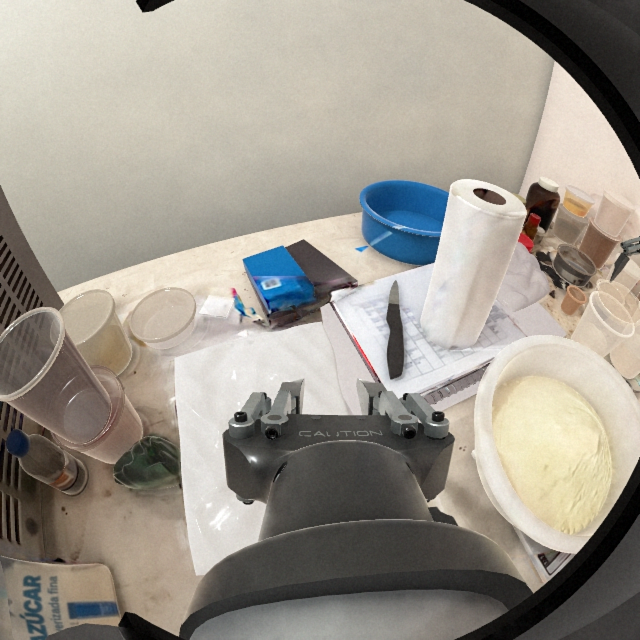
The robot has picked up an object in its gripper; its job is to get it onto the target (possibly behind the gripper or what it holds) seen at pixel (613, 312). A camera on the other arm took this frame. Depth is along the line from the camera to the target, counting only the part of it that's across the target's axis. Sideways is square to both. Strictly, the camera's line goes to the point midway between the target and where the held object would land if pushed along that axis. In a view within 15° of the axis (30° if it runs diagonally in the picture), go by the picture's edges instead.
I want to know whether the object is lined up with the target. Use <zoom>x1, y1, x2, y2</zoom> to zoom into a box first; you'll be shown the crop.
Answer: <zoom>540, 270, 640, 370</zoom>
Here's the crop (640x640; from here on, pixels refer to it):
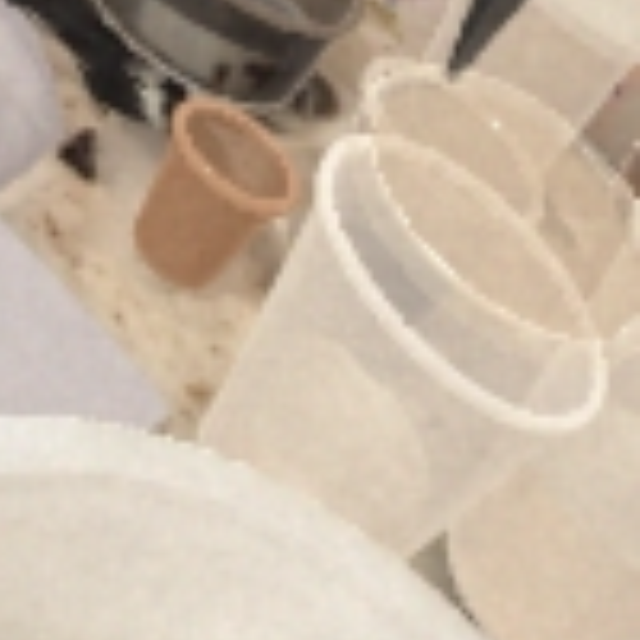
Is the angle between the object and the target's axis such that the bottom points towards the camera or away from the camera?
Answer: Away
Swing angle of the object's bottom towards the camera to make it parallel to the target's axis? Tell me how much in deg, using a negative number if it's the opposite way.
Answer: 8
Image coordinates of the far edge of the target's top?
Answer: (515, 208)
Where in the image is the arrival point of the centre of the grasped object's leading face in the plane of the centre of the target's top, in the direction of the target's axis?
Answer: (467, 270)
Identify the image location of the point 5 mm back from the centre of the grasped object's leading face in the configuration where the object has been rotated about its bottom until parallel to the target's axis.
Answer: (514, 205)
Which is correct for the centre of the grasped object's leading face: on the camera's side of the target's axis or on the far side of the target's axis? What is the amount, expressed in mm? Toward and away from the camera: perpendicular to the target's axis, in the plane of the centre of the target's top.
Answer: Hard to tell from this view: somewhere between 4 mm to the camera's side and 14 mm to the far side. I'd look again from closer, or from another side.
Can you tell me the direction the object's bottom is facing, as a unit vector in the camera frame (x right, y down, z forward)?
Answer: [0.16, 0.66, 0.73]
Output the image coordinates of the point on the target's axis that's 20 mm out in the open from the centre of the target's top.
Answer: (507, 219)
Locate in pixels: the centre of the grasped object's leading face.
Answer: (505, 218)
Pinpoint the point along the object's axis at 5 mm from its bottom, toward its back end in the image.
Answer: (512, 205)
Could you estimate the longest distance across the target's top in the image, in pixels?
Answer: 375
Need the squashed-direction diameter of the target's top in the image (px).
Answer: 165
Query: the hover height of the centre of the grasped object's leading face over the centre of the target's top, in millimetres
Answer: 20
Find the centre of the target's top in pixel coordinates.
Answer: (470, 271)
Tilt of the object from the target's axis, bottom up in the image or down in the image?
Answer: Down
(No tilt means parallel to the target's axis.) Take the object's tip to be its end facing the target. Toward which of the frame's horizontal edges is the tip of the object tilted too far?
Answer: Toward the bottom edge
